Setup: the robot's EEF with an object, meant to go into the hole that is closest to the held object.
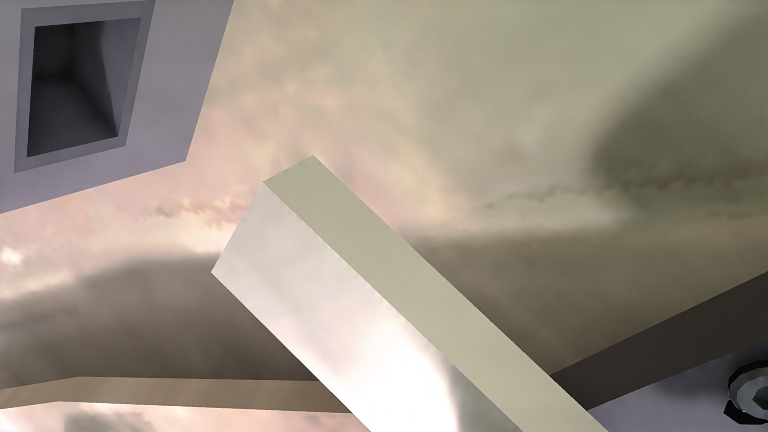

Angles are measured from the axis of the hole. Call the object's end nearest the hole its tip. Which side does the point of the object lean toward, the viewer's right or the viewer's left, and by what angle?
The viewer's left, 6°
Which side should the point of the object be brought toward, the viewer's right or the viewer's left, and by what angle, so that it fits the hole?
The viewer's right, 6°
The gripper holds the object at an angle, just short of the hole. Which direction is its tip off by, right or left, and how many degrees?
Left, 6 degrees
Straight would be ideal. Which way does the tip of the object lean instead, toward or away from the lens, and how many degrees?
Toward the lens, 8°
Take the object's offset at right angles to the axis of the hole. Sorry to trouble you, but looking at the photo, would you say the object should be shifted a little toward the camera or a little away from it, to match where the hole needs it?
toward
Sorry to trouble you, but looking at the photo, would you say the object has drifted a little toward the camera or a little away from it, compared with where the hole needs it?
away
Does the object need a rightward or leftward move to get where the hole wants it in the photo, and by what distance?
Leftward, 6.5 mm
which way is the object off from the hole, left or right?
right
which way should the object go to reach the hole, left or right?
left
